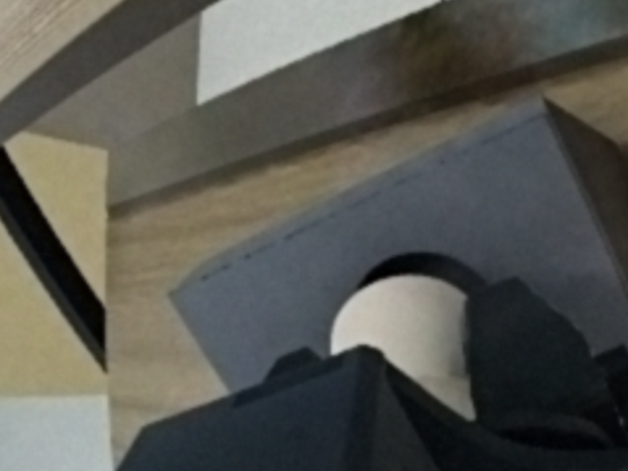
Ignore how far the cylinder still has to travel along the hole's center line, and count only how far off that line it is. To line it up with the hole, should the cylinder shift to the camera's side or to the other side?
the other side

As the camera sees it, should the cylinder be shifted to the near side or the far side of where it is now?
the far side

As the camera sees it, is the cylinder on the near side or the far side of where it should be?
the near side

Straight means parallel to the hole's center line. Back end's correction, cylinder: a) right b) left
b

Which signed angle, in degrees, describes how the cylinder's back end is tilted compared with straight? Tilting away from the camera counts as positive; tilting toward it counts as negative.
+4°

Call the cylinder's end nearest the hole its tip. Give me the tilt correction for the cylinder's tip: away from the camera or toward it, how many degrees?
Away from the camera, 4°

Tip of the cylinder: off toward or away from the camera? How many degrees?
Toward, 4°

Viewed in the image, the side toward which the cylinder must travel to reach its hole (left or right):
Right

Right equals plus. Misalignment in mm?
-2 mm

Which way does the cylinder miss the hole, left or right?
left
